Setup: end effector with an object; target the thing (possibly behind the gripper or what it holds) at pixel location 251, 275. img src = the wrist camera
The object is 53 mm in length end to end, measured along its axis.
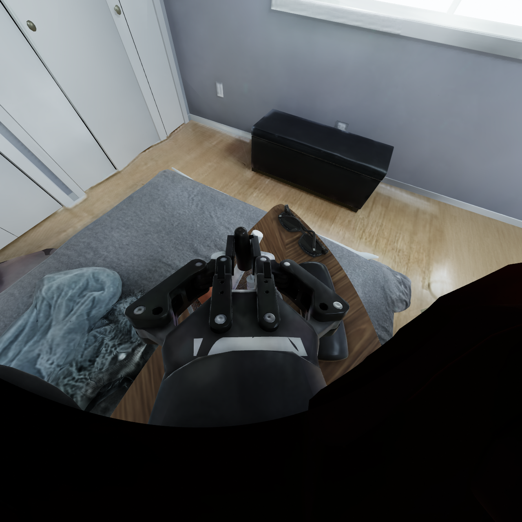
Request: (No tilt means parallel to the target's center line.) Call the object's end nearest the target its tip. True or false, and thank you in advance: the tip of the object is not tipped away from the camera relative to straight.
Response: True

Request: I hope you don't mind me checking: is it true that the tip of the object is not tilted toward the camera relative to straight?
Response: No

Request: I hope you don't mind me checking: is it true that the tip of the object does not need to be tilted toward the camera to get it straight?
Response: Yes

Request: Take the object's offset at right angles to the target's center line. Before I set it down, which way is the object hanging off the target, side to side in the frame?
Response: Left

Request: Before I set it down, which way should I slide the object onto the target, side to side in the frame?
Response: Right
